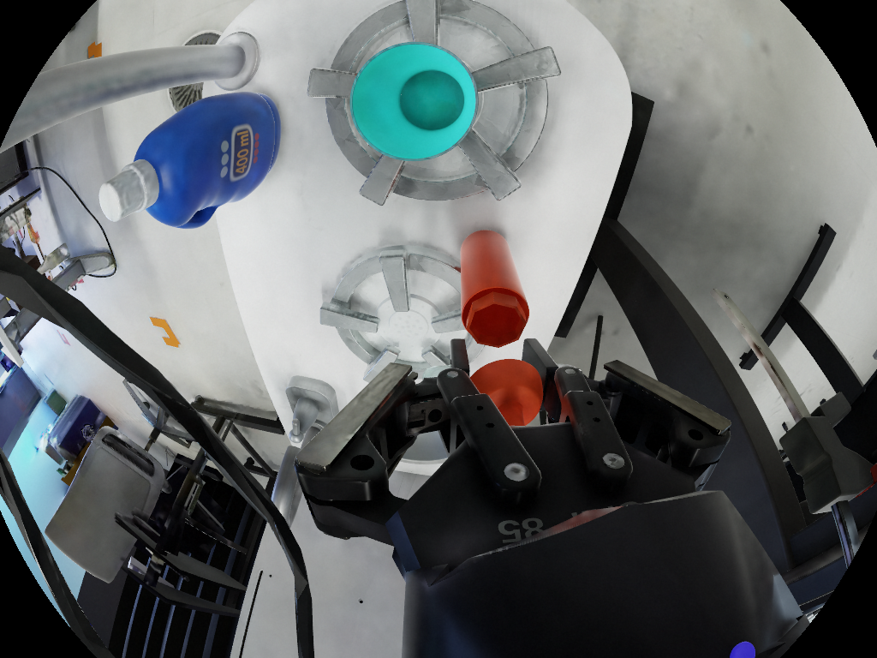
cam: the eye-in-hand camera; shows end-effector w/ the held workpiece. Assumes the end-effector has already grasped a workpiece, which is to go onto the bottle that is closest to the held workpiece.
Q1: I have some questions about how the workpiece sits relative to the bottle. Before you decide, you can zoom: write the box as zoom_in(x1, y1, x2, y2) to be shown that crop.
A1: zoom_in(410, 290, 600, 480)
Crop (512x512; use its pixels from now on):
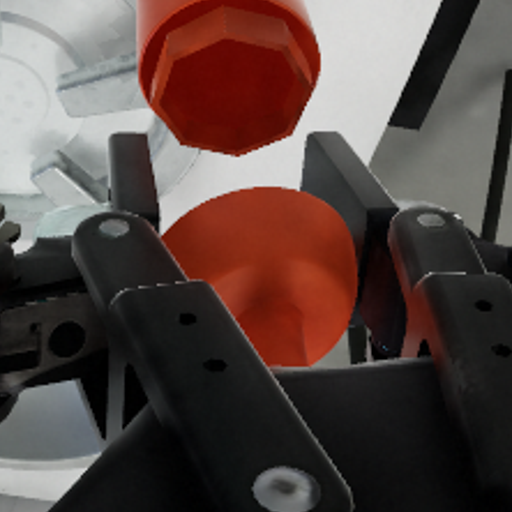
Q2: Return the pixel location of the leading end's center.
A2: (250, 272)
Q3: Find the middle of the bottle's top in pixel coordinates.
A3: (231, 97)
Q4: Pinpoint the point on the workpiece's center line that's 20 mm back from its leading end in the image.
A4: (273, 359)
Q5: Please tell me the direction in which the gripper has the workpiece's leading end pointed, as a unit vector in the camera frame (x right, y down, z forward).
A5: [-0.02, -0.50, 0.87]
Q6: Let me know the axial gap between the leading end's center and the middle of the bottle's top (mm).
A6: 30.2 mm
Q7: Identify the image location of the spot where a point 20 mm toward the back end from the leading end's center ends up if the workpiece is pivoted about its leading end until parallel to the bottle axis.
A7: (254, 374)
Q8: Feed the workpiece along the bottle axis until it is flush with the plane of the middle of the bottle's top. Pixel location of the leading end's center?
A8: (242, 148)
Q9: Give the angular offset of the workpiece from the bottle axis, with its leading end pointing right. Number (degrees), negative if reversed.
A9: -8
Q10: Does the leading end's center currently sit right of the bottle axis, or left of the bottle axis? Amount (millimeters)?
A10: right, 1.4 mm
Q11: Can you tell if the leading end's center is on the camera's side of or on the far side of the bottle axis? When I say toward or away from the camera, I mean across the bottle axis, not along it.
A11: far side
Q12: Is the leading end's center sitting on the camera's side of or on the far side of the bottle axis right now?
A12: far side
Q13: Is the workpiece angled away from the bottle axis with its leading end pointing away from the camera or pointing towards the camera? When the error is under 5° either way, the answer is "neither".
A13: away
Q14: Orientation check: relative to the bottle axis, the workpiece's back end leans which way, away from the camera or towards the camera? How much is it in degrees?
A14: towards, 9°
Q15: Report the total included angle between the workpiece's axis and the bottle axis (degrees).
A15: 12°
